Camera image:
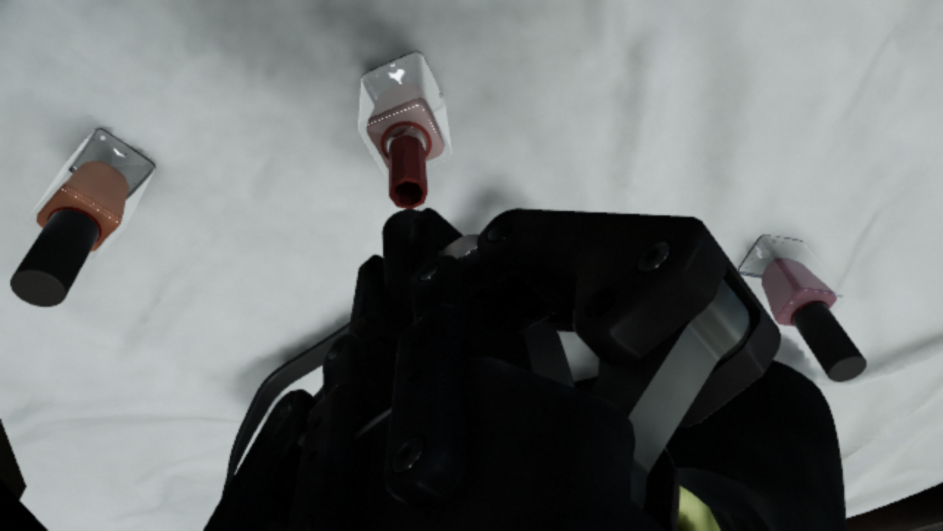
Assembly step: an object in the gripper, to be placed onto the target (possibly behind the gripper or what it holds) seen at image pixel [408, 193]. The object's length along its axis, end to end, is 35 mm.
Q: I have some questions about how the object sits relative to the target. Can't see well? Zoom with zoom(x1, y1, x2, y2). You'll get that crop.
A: zoom(300, 150, 450, 300)
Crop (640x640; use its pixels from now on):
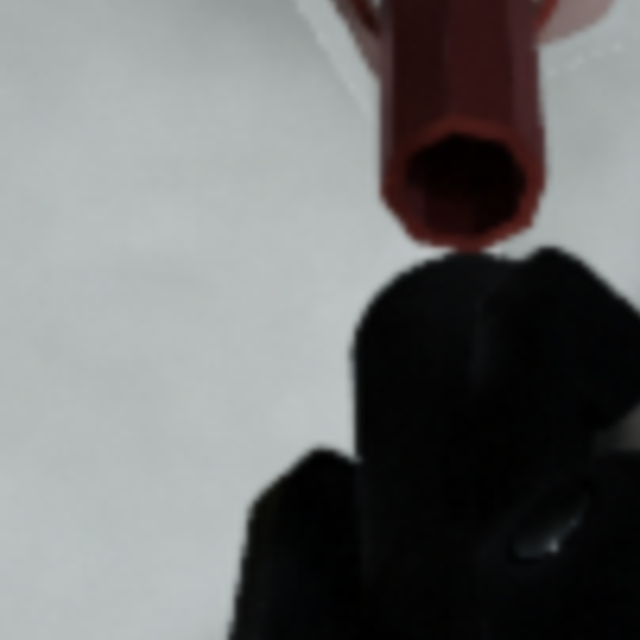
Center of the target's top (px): [464, 186]
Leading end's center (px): [469, 355]
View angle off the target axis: 34°
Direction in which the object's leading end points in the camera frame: [-0.14, -0.52, 0.84]
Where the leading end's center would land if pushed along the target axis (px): [463, 216]
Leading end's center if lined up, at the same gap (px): [470, 324]

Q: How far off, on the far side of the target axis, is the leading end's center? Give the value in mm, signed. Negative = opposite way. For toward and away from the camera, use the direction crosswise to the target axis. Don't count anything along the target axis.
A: 2.7

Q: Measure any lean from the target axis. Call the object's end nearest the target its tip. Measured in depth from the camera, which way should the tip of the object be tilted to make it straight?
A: Toward the camera

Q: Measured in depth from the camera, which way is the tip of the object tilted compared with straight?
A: Away from the camera
